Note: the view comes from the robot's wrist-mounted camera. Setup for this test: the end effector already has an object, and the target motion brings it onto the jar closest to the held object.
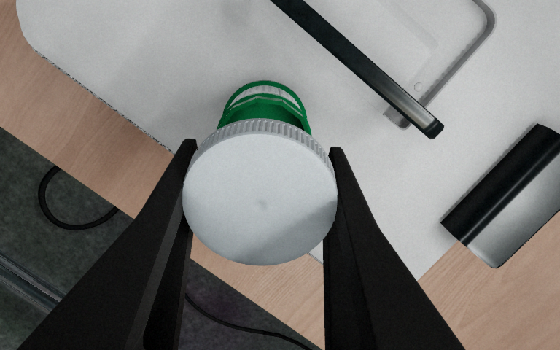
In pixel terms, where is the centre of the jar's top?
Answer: (263, 147)
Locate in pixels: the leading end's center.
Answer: (261, 187)
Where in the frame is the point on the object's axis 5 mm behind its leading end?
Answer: (260, 197)
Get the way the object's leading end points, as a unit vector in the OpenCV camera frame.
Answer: [0.01, -0.48, 0.88]
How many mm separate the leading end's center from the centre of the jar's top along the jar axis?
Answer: Hard to tell when looking along the axis: about 35 to 52 mm. A look from the side would settle it.
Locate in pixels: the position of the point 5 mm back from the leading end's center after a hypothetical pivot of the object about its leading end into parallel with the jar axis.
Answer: (261, 193)
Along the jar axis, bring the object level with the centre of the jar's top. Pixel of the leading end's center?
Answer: (263, 154)
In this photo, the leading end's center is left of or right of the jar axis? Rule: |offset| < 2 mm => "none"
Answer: none
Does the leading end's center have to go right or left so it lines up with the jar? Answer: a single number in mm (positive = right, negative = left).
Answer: 0.3
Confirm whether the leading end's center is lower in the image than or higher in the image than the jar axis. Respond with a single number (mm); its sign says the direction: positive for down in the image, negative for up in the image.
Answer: 2.2
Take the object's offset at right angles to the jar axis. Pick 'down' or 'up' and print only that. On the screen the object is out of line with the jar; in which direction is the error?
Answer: down
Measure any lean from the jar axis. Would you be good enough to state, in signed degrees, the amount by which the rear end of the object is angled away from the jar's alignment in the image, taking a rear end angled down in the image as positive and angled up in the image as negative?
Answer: +12°
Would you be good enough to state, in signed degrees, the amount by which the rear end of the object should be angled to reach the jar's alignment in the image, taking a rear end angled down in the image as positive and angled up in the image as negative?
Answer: -12°
